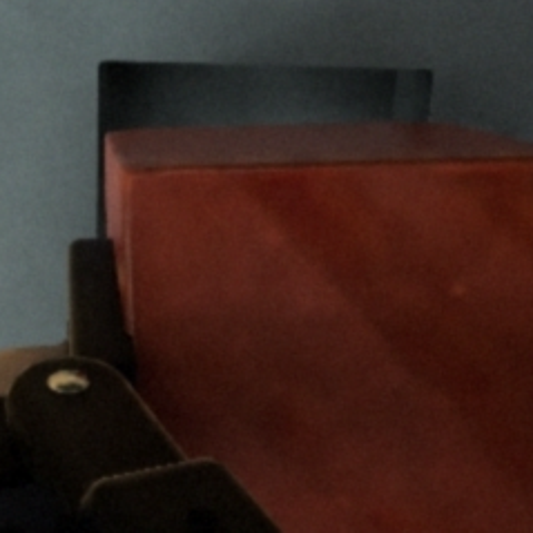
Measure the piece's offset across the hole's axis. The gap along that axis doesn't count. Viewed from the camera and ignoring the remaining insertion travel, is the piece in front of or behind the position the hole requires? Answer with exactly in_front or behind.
behind
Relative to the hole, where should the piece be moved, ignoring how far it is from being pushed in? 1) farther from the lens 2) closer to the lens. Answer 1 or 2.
2
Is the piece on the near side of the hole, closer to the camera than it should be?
No
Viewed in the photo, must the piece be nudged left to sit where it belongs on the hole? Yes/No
Yes
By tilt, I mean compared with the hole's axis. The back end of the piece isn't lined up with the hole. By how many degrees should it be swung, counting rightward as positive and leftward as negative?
-7°
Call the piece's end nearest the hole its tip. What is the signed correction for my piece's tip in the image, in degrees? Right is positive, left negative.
7°
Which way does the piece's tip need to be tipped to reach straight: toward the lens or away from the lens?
Toward the lens, by 14°.
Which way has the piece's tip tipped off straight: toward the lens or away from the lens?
Away from the lens, by 14°.
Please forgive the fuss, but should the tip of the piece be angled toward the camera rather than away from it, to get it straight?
Yes
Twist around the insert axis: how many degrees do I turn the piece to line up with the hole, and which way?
3°, clockwise
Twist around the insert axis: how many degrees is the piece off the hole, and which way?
3°, counterclockwise
